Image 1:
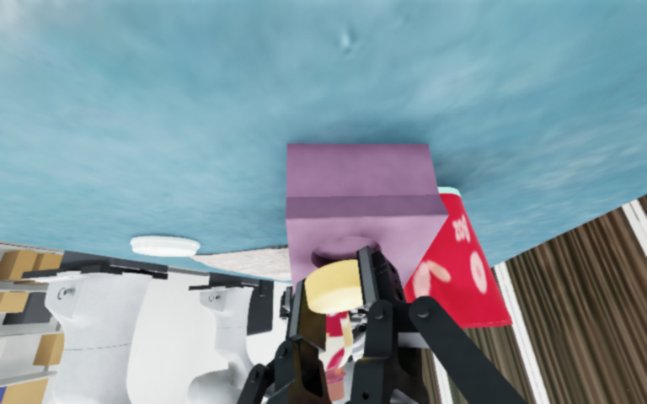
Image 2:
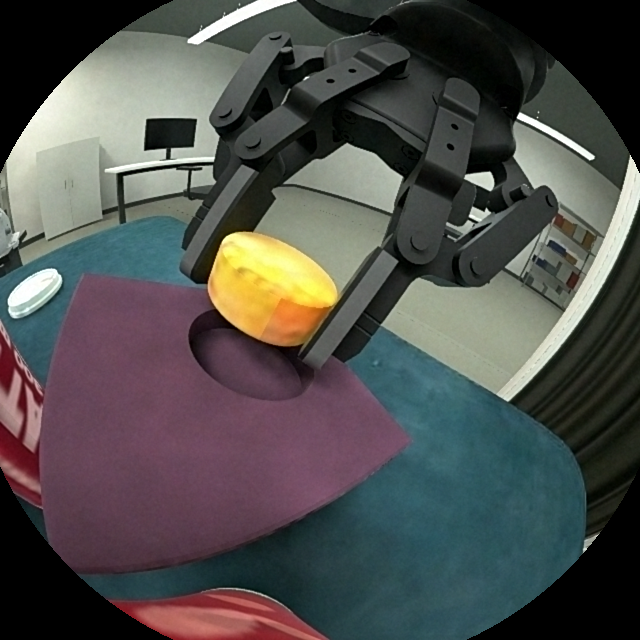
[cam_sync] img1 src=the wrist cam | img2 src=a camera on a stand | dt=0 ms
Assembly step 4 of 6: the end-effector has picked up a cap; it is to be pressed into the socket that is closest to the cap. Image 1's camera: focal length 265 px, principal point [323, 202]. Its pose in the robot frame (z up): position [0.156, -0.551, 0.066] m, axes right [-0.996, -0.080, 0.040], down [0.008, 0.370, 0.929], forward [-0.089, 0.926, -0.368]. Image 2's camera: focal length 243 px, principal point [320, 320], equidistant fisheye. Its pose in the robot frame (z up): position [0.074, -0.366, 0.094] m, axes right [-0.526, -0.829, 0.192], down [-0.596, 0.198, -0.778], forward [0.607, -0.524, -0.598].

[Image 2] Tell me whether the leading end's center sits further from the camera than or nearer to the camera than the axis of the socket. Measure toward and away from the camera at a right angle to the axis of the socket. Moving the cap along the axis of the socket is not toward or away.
Further
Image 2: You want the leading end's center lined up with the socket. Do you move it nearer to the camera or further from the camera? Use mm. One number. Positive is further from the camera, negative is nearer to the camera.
-6.6
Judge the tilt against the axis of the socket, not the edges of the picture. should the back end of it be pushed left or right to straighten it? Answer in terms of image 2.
left
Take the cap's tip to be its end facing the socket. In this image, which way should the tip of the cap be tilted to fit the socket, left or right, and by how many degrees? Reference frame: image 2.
Right, 2.7 degrees
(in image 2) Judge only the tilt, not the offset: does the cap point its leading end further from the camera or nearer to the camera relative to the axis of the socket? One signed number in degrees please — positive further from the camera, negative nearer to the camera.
8.0
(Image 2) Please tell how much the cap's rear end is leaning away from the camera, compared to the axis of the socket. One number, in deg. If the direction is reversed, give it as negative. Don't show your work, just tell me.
-8.0
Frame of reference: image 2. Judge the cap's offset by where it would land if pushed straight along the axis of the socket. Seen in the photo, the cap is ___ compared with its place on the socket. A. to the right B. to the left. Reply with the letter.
B
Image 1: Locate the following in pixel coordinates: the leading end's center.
[337, 274]
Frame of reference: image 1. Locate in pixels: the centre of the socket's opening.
[346, 256]
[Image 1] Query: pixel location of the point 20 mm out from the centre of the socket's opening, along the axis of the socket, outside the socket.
[350, 286]
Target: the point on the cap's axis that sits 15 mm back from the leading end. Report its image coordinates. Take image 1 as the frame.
[343, 299]
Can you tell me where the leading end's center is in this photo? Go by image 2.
[263, 303]
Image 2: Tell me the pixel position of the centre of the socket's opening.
[254, 346]
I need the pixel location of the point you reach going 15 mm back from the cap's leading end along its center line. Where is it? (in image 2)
[283, 266]
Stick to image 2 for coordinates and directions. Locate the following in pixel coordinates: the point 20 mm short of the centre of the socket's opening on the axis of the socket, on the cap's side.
[278, 295]
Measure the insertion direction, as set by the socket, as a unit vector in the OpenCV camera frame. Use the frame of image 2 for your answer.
[-0.47, 0.80, 0.38]
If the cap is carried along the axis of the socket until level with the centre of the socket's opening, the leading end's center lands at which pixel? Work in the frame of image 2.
[250, 333]
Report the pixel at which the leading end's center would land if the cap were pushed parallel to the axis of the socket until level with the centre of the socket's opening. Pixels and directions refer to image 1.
[335, 255]
